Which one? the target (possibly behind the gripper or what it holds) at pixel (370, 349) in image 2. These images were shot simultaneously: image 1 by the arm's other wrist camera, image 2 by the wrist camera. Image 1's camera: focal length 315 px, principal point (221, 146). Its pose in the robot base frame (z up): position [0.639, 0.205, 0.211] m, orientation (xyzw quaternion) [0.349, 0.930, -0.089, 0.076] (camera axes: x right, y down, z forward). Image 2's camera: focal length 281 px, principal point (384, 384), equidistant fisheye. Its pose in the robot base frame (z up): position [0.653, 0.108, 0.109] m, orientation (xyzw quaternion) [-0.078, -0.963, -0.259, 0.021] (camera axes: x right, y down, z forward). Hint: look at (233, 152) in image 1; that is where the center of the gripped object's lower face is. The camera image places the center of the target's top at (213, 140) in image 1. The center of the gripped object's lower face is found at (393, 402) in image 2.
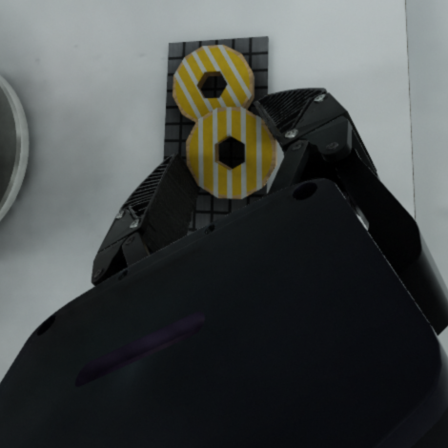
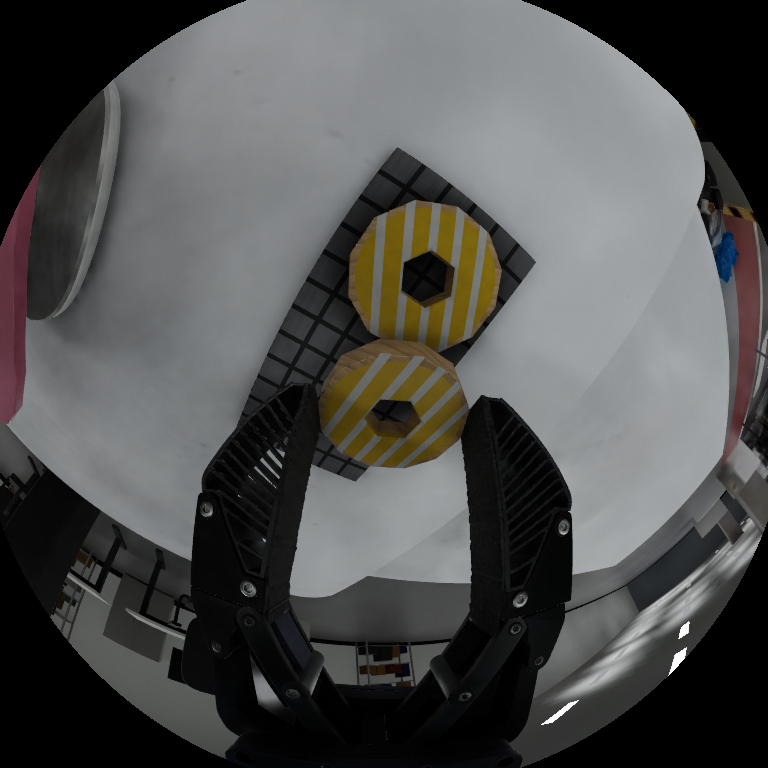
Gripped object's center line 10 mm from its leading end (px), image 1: (229, 153)
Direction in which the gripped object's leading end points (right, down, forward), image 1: [0.24, -0.02, 0.97]
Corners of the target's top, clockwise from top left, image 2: (397, 145), (537, 262), (355, 482), (234, 429)
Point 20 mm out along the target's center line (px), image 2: (372, 371)
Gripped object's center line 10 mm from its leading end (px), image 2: (393, 419)
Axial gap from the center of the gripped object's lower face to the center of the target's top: 15 mm
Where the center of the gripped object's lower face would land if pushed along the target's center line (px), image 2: (389, 384)
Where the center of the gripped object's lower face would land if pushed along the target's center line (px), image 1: (236, 154)
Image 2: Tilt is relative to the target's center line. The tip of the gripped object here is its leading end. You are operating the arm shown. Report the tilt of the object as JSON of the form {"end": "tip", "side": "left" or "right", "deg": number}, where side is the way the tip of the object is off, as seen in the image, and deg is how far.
{"end": "tip", "side": "right", "deg": 7}
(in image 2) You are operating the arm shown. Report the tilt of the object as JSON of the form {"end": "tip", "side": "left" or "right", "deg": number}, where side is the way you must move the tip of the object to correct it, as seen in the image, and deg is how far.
{"end": "tip", "side": "left", "deg": 7}
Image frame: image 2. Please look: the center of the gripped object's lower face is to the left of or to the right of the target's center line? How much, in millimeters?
Right, 6 mm
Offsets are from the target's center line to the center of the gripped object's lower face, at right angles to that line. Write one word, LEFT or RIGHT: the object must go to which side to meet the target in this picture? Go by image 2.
LEFT
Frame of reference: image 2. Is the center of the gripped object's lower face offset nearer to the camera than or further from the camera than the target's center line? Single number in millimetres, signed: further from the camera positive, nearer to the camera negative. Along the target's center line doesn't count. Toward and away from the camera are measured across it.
+17
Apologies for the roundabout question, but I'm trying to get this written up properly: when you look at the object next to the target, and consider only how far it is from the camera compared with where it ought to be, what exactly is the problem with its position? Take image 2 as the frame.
It's too far from the camera
